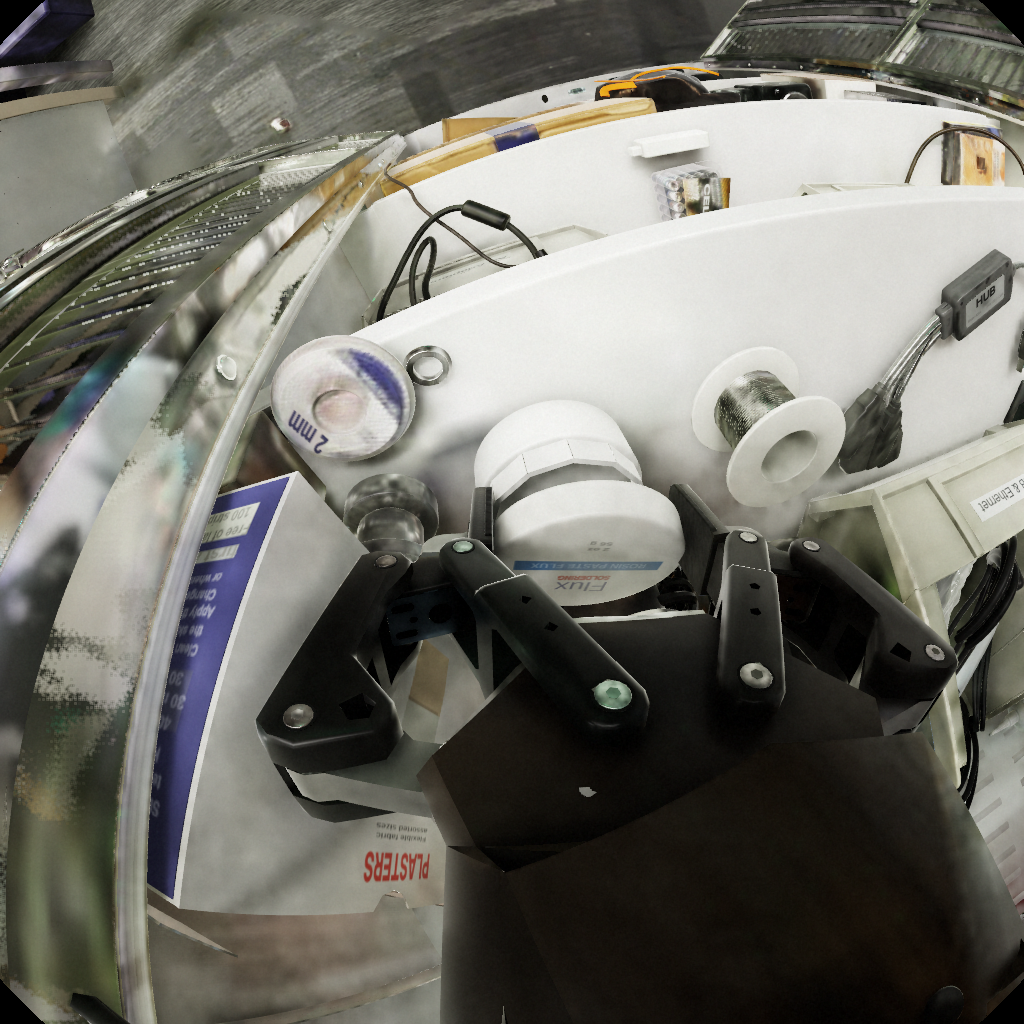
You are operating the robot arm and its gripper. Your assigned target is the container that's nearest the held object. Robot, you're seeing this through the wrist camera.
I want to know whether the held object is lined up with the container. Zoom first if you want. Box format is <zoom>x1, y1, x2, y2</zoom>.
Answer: <zoom>430, 320, 750, 640</zoom>
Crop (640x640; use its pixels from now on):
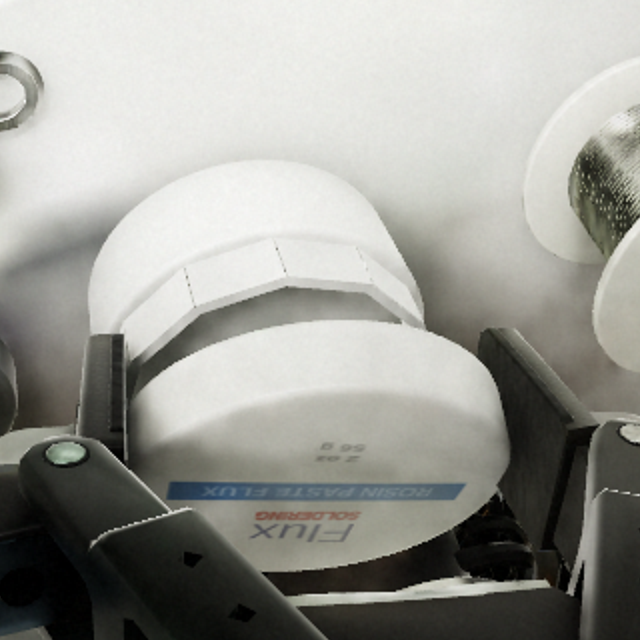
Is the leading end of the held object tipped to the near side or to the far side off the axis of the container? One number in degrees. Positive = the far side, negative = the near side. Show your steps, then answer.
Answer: If it were straight, the held object would be seen about 53° from end-on
It's seen about 60° from end-on
Its back end leans 60 - 53 = 7° to the far side, so its leading end points to the near side
Answer: -7
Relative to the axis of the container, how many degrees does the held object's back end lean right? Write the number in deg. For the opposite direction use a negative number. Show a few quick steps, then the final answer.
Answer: Leading end at [309, 430]
10 mm back along its center line: [316, 484]
If it were straight, that would be at [324, 478]
The difference has a component of 9.6 px left
At about 6.2 px/mm, that's 9.6 / 6.2 = 1.5 mm
Its back end leans asin(1.5 / 10) = 9° that way, so its leading end points right
Answer: -9
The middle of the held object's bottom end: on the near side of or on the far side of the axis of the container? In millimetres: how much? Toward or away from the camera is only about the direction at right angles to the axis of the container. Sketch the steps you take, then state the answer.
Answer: Leading end at [309, 430], container at [277, 400]
Gap along the axis ≈ 9.5 mm
Pushed straight on, it lands at [296, 388]
Its miss has a component of 5.2 px to the near side
Scale that way ≈ 3.63 px/mm
Offset = 5.2 / 3.63 = 1.4 mm
Answer: Near side, 1.4 mm
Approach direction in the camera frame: [-0.15, -0.73, 0.66]
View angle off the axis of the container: 51°
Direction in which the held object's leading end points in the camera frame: [-0.04, -0.84, 0.55]
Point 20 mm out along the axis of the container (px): [305, 492]
